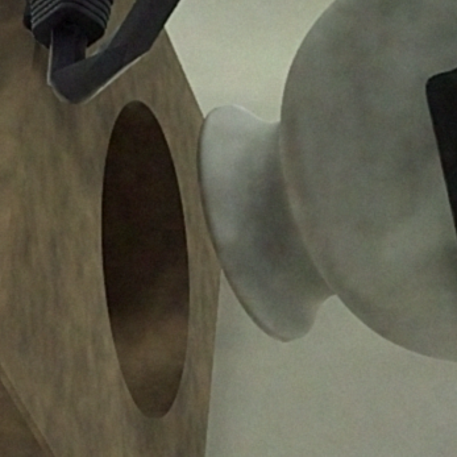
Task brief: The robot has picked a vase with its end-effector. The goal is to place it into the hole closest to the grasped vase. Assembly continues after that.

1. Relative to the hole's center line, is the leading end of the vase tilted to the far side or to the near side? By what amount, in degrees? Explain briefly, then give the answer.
If it were straight, the vase would be seen about 77° from end-on
It's seen about 68° from end-on
Its tail end leans 77 - 68 = 9° to the near side, so its leading end points to the far side
Answer: Far side, 9°
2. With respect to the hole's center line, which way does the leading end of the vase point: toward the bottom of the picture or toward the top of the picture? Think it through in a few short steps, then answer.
Leading end at [255, 223]
30 mm back along its center line: [399, 176]
If it were straight, that would be at [412, 211]
The difference has a component of 35.4 px toward the top of the picture
At about 5.44 px/mm, that's 35.4 / 5.44 = 6.5 mm
Its tail end leans asin(6.5 / 30) = 13° that way, so its leading end points toward the bottom of the picture
Answer: Down
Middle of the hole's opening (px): [147, 259]
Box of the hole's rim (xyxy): [101, 101, 189, 420]
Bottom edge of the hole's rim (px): [159, 420]
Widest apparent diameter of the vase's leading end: 244 px
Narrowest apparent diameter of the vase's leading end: 90 px
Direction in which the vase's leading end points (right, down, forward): [-0.86, 0.31, 0.40]
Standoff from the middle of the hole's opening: 20.7 mm
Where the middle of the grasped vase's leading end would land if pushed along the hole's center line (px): [149, 231]
